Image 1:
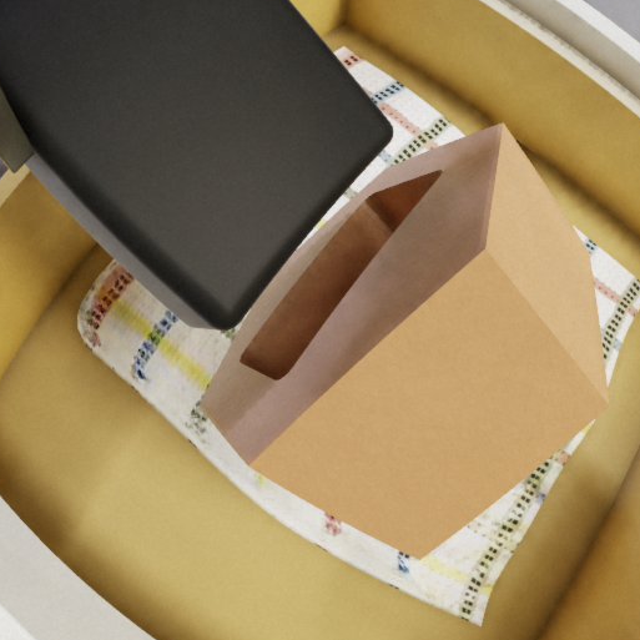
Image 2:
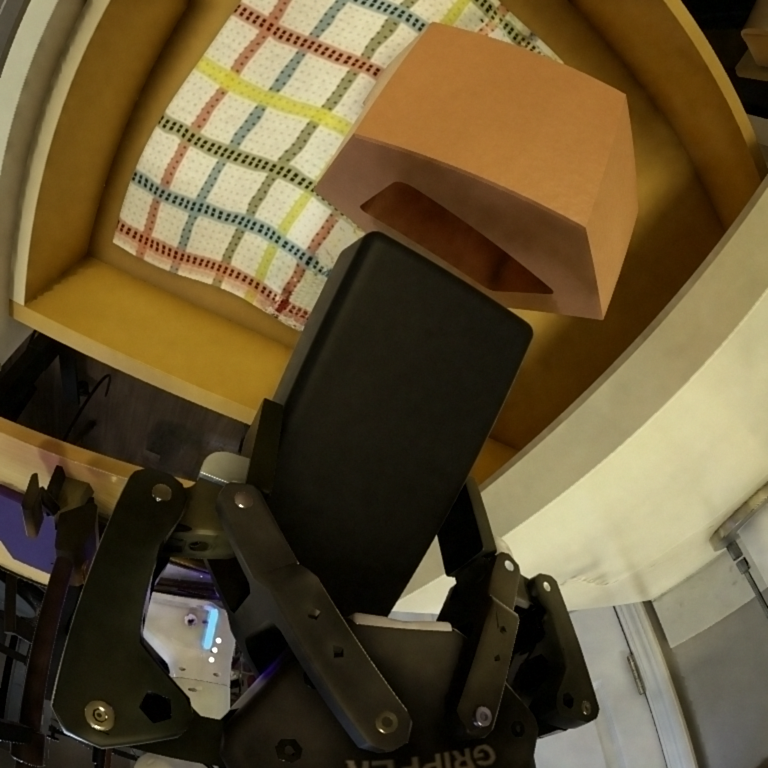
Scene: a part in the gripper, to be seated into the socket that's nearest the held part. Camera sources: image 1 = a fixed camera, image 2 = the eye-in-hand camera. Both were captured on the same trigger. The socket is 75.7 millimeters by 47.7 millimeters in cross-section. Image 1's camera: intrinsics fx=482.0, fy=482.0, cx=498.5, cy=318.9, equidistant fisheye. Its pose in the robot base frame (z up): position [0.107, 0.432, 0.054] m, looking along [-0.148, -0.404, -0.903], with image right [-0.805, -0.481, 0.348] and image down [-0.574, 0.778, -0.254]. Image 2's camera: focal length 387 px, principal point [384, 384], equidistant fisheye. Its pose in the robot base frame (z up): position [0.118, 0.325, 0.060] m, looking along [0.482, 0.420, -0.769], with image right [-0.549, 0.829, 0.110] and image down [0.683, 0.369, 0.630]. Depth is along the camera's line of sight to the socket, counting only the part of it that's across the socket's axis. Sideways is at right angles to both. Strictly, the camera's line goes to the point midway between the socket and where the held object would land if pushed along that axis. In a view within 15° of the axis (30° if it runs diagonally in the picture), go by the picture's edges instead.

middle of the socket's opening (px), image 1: [332, 266]
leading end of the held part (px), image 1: [291, 233]
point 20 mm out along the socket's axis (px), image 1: [286, 219]
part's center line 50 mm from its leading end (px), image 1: [174, 109]
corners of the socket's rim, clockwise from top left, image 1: [368, 195], [448, 166], [281, 383], [236, 361]
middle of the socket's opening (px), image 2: [455, 246]
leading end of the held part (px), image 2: [439, 282]
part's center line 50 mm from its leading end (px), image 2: [385, 397]
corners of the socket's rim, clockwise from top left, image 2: [356, 207], [399, 178], [558, 294], [489, 291]
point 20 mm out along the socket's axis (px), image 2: [435, 289]
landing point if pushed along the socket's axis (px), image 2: [455, 248]
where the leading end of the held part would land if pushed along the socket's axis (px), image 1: [327, 269]

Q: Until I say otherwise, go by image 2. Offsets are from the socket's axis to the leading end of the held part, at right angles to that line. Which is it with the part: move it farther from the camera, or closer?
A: Move it closer to the camera, 2.3 mm.

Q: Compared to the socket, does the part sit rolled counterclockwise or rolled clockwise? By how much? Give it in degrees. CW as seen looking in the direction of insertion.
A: counterclockwise, 3°

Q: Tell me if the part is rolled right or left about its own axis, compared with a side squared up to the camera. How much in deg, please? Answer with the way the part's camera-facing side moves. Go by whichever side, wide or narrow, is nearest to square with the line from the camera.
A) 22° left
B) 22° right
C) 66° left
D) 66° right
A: B

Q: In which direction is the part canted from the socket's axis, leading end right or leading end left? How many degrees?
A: left, 1°

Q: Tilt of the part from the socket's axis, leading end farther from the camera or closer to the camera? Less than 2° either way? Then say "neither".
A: neither
